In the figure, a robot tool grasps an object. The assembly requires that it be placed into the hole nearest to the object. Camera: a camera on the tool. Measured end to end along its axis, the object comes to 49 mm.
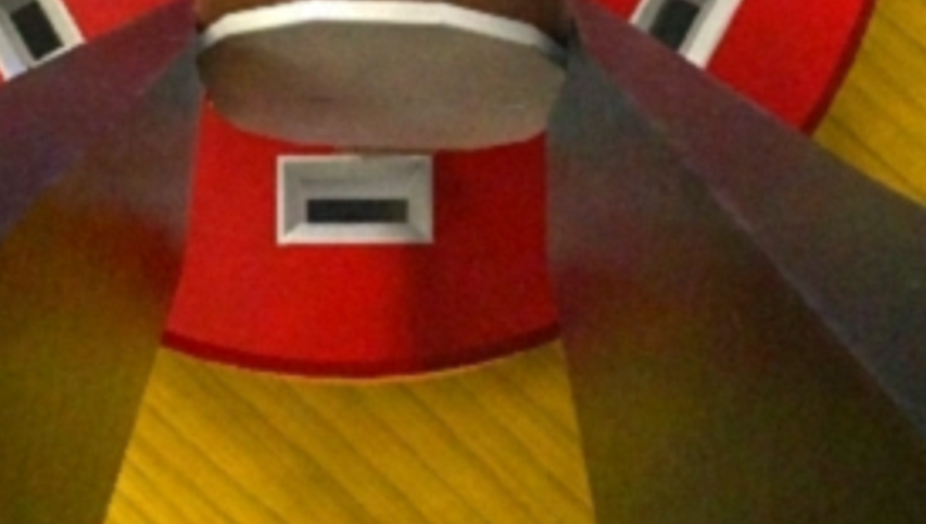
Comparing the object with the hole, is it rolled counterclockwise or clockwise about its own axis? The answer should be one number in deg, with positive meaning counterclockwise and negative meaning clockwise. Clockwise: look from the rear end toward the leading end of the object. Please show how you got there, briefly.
Across its leading end, its midline runs from (344, 145) to (433, 148)
Matched to the hole, that would run from (344, 147) to (433, 146)
So it's rolled about 3° clockwise
Final answer: -3
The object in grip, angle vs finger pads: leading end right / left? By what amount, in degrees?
right, 4°
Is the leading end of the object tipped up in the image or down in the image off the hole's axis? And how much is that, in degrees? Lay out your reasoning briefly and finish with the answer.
Leading end at (388, 147)
30 mm back along its center line: (383, 49)
If it were straight, that would be at (391, 88)
The difference has a component of 38.8 px up in the image
At about 13.34 px/mm, that's 38.8 / 13.34 = 2.9 mm
Its rear end leans asin(2.9 / 30) = 6° that way, so its leading end points down in the image
Final answer: down, 6°
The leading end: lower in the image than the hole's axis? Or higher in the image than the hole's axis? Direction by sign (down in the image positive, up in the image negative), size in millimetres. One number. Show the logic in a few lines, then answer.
Leading end at (388, 147), hole at (354, 198)
Gap along the axis ≈ 1.6 mm
Pushed straight in, it lands at (388, 149)
Its miss has a component of 49.0 px up in the image
Scale that way ≈ 10.97 px/mm
Offset = 49.0 / 10.97 = 4.5 mm
Final answer: -4.5
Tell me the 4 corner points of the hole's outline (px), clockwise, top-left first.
(289, 167), (420, 165), (420, 230), (289, 231)
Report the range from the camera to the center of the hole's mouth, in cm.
16.1 cm
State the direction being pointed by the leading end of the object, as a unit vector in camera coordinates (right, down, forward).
[0.01, 0.29, 0.96]
